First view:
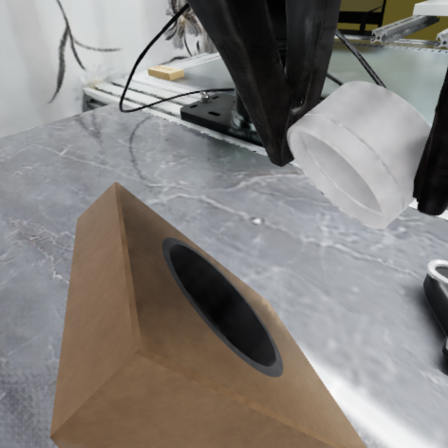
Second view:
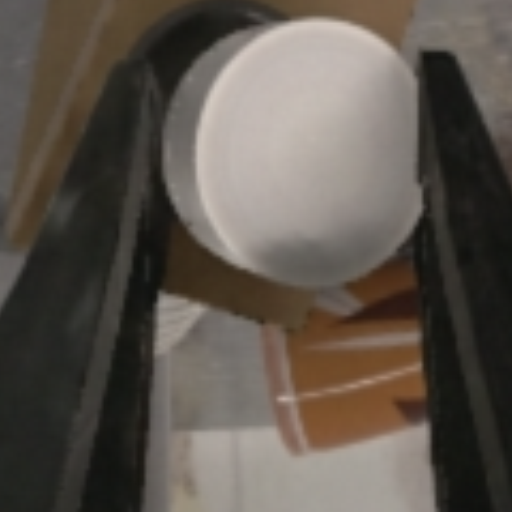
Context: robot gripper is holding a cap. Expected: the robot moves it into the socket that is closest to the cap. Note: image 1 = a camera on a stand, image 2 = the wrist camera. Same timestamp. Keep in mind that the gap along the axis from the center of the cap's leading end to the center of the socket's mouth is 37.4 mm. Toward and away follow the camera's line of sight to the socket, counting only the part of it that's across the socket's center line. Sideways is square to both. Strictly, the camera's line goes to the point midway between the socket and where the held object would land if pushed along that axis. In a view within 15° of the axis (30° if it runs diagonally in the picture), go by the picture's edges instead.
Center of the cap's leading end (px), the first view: [331, 178]
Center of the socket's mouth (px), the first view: [222, 298]
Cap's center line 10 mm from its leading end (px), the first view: [362, 151]
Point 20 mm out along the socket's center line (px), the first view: [284, 236]
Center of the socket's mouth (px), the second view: [223, 109]
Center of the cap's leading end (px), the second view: [277, 142]
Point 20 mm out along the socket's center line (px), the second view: [256, 125]
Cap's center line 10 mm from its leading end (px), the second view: [302, 145]
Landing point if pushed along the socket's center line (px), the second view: [211, 109]
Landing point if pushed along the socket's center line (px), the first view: [218, 291]

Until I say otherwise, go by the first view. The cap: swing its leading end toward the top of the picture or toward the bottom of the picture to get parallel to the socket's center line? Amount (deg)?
3 deg down

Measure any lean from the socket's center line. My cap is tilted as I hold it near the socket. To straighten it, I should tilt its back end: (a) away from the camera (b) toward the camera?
b

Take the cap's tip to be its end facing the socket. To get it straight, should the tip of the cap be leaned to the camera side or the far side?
Lean it 5° to the far side.

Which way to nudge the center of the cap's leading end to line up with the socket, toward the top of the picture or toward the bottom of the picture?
Down

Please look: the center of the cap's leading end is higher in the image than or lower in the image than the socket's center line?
Higher

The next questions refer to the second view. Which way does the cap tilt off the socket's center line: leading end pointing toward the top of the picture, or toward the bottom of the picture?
Down

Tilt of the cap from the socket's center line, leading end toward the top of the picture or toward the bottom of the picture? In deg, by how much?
6 deg down

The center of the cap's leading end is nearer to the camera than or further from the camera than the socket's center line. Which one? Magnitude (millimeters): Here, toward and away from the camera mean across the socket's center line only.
2.0 mm nearer

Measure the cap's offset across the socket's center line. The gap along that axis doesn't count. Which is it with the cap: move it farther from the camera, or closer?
Move it farther from the camera, 2.0 mm.
